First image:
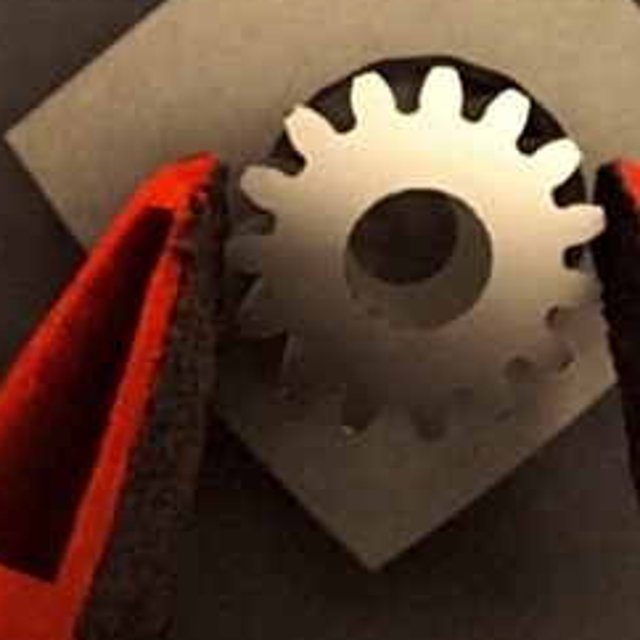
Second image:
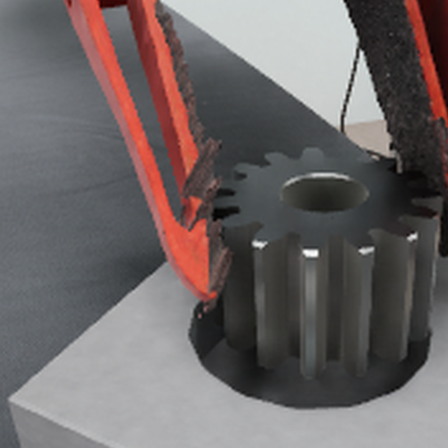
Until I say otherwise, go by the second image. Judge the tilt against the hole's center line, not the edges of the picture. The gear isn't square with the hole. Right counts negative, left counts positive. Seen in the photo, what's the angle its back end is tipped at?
2°

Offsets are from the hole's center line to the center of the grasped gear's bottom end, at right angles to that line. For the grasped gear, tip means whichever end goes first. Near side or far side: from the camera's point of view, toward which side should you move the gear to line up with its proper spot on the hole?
Near side

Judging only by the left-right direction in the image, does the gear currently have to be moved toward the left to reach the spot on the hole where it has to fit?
Yes
